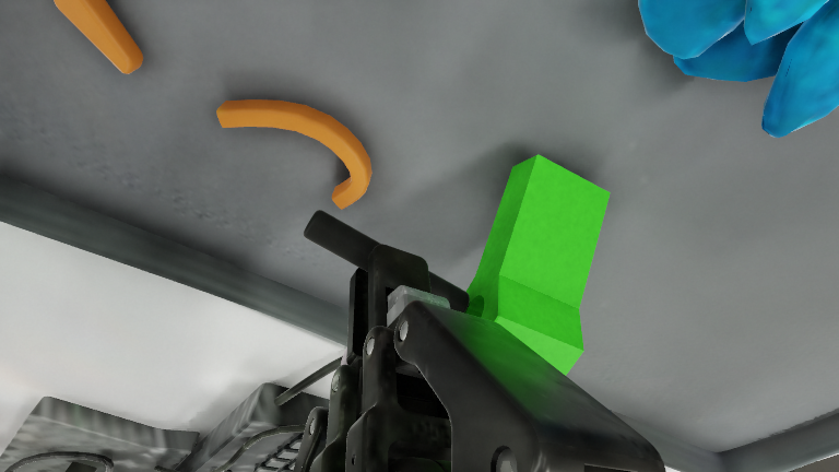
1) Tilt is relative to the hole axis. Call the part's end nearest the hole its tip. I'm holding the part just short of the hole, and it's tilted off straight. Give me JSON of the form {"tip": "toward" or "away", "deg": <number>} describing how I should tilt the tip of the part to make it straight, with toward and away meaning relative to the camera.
{"tip": "away", "deg": 2.4}
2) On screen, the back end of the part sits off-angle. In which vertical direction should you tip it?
Down
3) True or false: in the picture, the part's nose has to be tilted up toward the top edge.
True
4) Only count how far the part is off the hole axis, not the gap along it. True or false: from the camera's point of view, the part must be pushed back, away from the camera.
False
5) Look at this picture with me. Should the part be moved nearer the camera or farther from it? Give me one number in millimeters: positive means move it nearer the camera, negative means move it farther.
+6 mm
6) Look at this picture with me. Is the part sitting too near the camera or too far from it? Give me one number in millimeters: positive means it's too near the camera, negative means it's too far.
-6 mm
